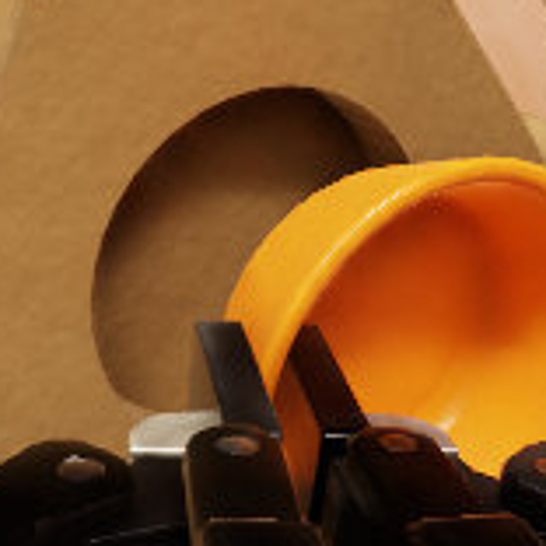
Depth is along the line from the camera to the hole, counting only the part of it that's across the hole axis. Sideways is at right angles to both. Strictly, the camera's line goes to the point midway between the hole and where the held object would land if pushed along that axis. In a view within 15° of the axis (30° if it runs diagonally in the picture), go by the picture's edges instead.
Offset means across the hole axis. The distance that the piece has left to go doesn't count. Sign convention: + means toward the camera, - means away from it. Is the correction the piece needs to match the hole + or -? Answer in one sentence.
The correction is +.
